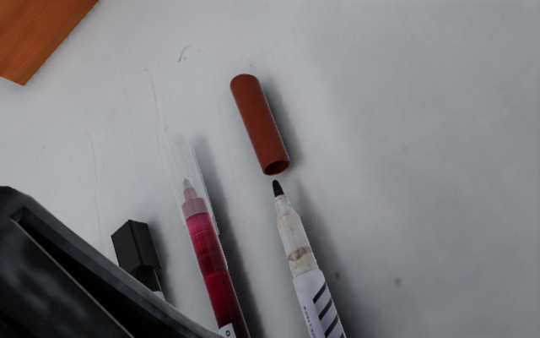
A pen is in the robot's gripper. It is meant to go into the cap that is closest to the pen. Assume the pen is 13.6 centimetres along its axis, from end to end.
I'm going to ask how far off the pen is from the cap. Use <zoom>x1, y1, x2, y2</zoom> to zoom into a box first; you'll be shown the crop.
<zoom>210, 140, 340, 270</zoom>
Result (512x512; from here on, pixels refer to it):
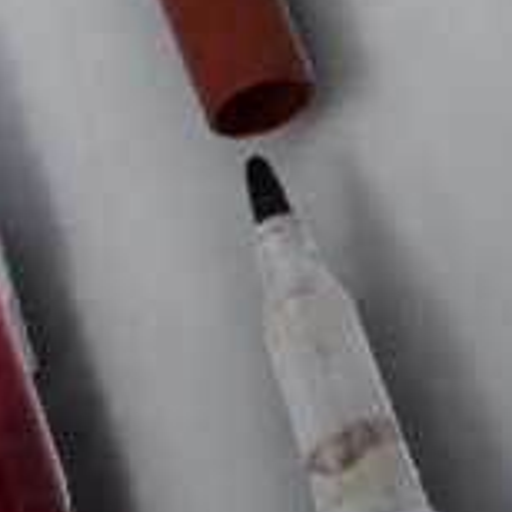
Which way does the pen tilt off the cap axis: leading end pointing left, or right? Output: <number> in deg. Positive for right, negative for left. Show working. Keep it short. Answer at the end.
Leading end at (253, 157)
30 mm back along its center line: (357, 460)
If it were straight, that would be at (368, 457)
The difference has a component of 11.7 px left
At about 11.89 px/mm, that's 11.7 / 11.89 = 1.0 mm
Its back end leans asin(1.0 / 30) = 2° that way, so its leading end points right
Answer: 2
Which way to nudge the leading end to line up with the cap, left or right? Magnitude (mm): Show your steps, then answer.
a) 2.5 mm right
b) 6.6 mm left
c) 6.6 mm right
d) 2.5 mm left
Leading end at (253, 157), cap at (262, 108)
Gap along the axis ≈ 5.3 mm
Pushed straight in, it lands at (235, 109)
Its miss has a component of 26.5 px left
Scale that way ≈ 10.72 px/mm
Offset = 26.5 / 10.72 = 2.5 mm
Answer: a
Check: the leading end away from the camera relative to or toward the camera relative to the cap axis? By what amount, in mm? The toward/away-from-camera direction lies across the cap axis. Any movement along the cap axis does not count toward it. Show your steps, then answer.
Leading end at (253, 157), cap at (262, 108)
Gap along the axis ≈ 5.3 mm
Pushed straight in, it lands at (235, 109)
Its miss has a component of 8.6 px toward the camera
Scale that way ≈ 4.91 px/mm
Offset = 8.6 / 4.91 = 1.8 mm
Answer: 1.8 mm toward
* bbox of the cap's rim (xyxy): [216, 80, 309, 135]
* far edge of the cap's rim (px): (270, 128)
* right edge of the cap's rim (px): (309, 90)
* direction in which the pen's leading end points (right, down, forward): [-0.29, -0.84, 0.46]
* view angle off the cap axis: 63°
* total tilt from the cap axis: 2°
